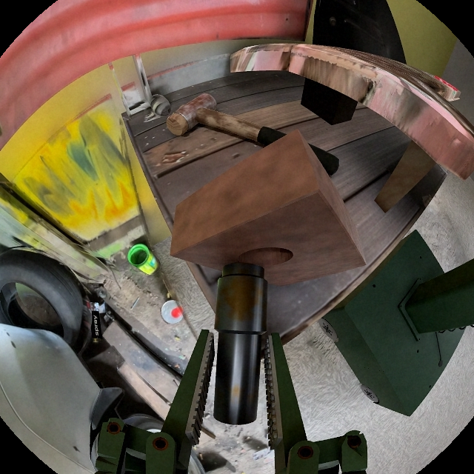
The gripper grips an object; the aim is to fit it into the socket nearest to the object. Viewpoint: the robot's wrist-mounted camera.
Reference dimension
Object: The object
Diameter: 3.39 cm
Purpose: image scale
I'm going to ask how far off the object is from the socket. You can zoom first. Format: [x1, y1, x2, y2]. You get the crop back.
[110, 160, 380, 430]
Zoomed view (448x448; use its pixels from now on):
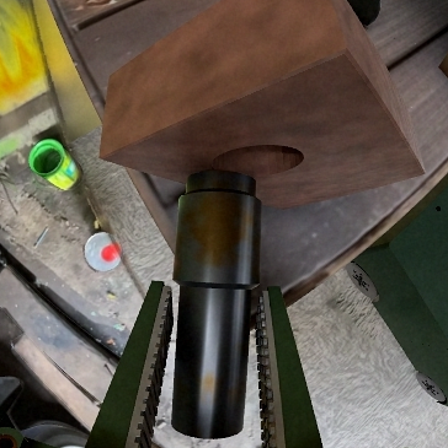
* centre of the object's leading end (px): x=221, y=177
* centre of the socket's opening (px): x=257, y=162
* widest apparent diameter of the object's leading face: 65 px
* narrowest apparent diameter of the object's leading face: 20 px
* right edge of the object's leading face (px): x=253, y=177
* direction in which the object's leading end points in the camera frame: [0.06, -0.90, 0.44]
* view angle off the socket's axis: 71°
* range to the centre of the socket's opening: 13.7 cm
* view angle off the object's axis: 72°
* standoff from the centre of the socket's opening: 2.6 mm
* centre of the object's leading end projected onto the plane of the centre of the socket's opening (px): x=221, y=171
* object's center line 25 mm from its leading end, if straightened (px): x=223, y=236
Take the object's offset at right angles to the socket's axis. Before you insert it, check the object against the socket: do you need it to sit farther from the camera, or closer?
Closer
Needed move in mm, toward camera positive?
8.2 mm
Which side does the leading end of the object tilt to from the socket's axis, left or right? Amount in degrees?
5° right
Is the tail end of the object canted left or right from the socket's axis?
left
